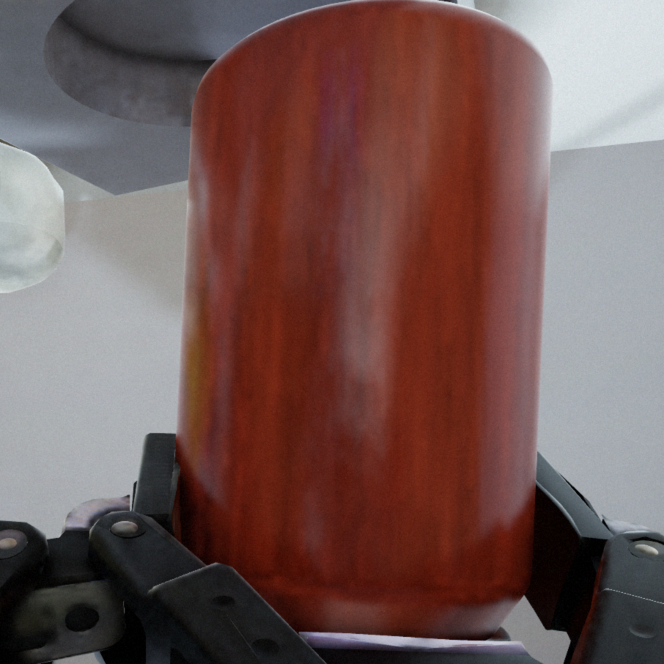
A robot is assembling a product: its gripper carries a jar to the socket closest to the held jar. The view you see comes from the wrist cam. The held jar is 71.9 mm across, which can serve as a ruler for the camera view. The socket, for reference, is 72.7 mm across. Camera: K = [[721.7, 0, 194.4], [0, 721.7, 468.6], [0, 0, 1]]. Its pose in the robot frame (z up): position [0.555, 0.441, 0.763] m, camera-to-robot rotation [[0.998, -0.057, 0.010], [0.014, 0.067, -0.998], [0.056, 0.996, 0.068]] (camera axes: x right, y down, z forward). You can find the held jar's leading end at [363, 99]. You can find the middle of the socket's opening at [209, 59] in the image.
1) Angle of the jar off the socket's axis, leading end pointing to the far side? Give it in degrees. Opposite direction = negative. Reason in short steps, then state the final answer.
If it were straight, the jar would be seen about 68° from end-on
It's seen about 63° from end-on
Its tail end leans 68 - 63 = 5° to the near side, so its leading end points to the far side
Answer: 5
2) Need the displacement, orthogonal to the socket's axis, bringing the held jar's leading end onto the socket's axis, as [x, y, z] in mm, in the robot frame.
[-31.3, -10.7, 0.0]
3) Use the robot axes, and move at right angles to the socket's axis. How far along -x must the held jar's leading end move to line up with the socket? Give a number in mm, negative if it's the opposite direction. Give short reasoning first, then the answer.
Move right ≈ -32.6 mm, along [0.99, 0.16, 0.00]
Move to the far side ≈ 5.7 mm, along [0.16, -0.99, 0.00]
x: -32.6 × 0.99 + 5.7 × 0.16 = -31.4 mm
Answer: 31.4
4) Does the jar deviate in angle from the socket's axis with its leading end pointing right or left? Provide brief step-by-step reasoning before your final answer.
Leading end at [363, 99]
50 mm back along its center line: [352, 336]
If it were straight, that would be at [372, 339]
The difference has a component of 22.3 px left
At about 4.83 px/mm, that's 22.3 / 4.83 = 4.6 mm
Its tail end leans asin(4.6 / 50) = 5° that way, so its leading end points right
Answer: right
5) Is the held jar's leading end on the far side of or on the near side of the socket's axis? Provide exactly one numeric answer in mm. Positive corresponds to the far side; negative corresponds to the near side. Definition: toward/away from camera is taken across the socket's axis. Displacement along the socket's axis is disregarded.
-5.7
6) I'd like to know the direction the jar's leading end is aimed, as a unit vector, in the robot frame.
[0.11, -0.07, -0.99]
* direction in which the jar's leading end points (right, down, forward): [0.05, -1.00, 0.01]
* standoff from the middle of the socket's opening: 14.8 mm
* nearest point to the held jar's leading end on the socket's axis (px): [213, 128]
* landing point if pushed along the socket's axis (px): [360, 26]
